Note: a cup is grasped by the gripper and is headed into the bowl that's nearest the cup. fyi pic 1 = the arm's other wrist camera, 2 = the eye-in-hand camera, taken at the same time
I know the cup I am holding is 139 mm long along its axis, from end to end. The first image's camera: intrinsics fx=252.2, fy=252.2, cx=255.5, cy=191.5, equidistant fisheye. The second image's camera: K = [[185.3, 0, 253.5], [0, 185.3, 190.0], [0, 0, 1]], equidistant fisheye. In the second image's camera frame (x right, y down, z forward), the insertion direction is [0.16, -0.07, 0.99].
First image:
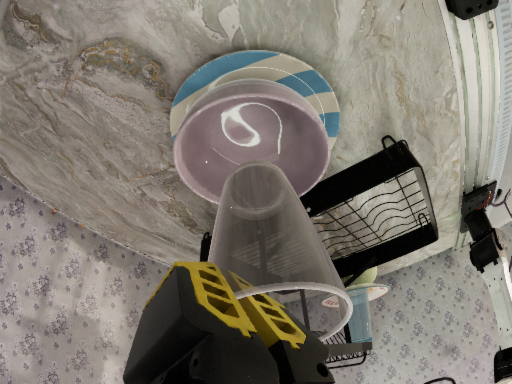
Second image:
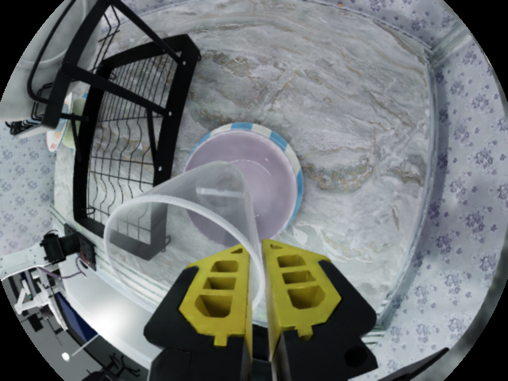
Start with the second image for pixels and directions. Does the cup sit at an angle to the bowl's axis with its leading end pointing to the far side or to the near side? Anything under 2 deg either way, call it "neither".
far side
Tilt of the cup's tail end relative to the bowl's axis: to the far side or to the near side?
near side
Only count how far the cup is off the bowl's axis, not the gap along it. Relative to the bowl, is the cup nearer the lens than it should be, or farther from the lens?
Farther
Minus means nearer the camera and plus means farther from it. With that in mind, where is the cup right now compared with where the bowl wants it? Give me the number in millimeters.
+8 mm
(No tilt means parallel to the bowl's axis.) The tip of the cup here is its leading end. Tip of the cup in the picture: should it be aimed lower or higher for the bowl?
lower
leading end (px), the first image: (256, 189)
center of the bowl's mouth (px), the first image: (252, 164)
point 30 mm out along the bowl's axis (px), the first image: (252, 188)
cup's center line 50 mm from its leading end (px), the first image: (261, 224)
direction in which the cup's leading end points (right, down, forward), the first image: [-0.08, -0.55, 0.83]
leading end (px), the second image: (220, 187)
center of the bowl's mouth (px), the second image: (233, 191)
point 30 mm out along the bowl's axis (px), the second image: (226, 193)
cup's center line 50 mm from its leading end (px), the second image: (211, 205)
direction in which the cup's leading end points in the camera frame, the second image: [0.00, -0.33, 0.94]
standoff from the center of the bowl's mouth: 22 mm
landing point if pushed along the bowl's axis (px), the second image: (226, 186)
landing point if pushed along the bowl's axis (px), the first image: (255, 171)
